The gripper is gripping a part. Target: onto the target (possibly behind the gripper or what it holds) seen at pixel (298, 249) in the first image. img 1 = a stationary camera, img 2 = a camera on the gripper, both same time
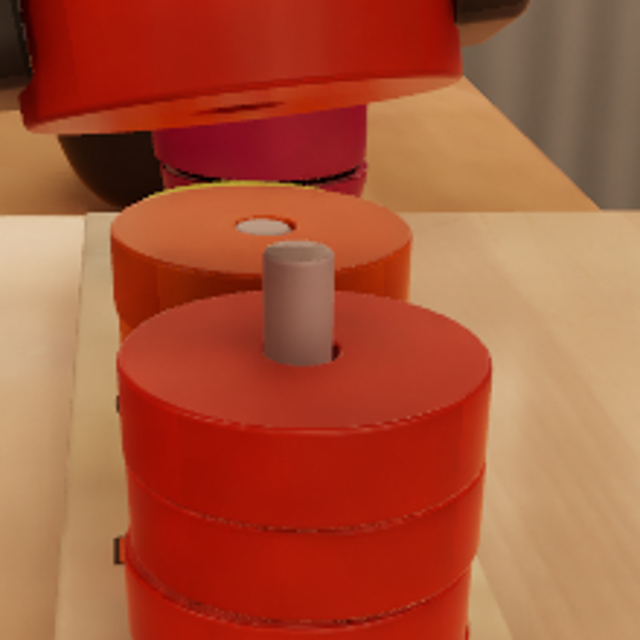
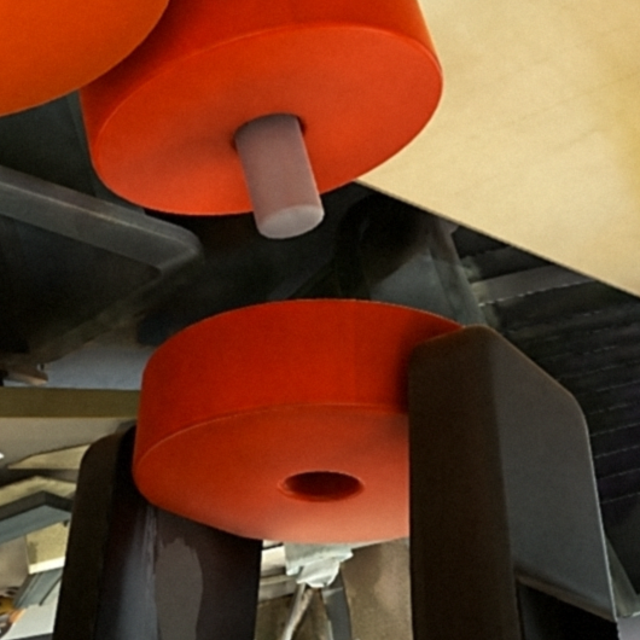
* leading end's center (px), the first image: (246, 108)
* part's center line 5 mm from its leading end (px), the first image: (237, 45)
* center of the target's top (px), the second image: (291, 224)
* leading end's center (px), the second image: (327, 386)
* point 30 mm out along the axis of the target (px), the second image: (372, 525)
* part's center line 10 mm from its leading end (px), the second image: (326, 482)
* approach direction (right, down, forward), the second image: [-0.27, -0.87, 0.41]
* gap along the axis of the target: 15 mm
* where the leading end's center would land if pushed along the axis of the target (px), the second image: (293, 257)
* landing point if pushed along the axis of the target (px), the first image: (249, 274)

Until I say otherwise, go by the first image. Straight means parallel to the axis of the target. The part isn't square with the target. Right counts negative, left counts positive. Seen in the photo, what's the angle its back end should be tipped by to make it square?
-8°

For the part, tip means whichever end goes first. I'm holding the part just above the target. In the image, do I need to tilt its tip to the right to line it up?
No

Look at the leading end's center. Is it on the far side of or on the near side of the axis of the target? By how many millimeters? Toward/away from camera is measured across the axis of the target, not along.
near side, 7 mm

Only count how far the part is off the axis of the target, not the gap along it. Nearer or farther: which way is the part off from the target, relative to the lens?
Nearer

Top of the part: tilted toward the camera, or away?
Away

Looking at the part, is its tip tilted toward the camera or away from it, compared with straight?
toward
